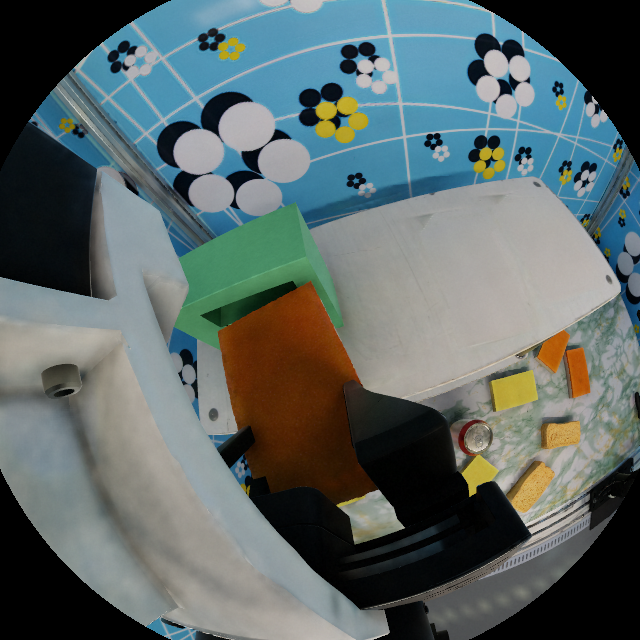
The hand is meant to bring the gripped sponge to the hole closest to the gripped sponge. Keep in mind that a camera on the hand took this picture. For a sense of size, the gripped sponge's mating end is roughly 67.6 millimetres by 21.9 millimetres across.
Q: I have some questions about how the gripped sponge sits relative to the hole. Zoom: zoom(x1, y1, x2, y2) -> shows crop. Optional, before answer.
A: zoom(70, 270, 430, 630)
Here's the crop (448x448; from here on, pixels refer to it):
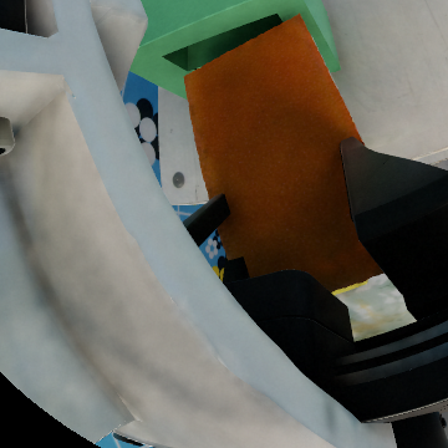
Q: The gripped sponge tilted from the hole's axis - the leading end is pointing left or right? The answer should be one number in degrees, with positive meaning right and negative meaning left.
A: -10
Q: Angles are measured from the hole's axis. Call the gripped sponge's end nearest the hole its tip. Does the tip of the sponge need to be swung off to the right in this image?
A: Yes.
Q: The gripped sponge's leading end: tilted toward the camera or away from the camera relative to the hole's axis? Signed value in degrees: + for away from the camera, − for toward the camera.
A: 6
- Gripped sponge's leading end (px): (247, 55)
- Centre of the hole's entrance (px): (225, 46)
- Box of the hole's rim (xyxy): [161, 12, 293, 71]
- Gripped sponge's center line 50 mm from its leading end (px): (277, 146)
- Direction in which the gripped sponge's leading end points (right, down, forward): [-0.36, -0.80, 0.49]
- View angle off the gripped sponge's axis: 55 deg
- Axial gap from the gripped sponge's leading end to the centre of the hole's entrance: 7.2 mm
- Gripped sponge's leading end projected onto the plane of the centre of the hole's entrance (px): (246, 43)
